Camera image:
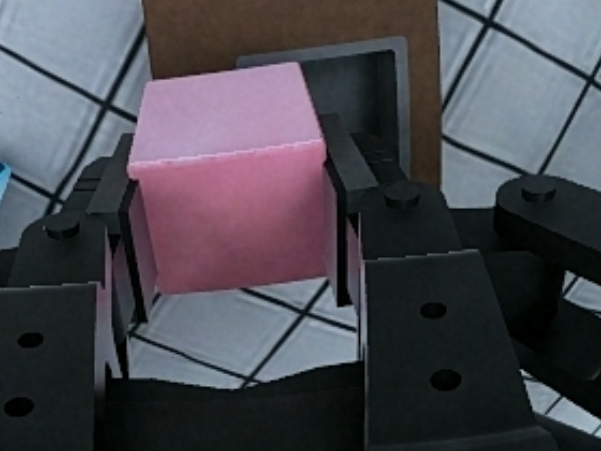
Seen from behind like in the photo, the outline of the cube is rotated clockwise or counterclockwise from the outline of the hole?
counterclockwise
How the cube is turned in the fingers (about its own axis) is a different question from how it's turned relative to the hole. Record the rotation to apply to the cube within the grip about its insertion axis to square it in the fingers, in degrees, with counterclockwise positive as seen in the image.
-2°
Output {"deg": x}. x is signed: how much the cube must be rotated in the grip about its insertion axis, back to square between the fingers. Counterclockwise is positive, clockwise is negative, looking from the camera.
{"deg": -2}
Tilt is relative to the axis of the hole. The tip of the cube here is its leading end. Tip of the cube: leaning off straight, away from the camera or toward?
Toward
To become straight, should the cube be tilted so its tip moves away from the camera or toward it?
It should be tilted so its tip moves away from the camera.
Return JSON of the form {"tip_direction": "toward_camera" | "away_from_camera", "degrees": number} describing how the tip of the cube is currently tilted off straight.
{"tip_direction": "toward_camera", "degrees": 11}
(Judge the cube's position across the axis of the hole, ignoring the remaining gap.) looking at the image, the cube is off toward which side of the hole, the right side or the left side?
the left side
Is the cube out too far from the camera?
No
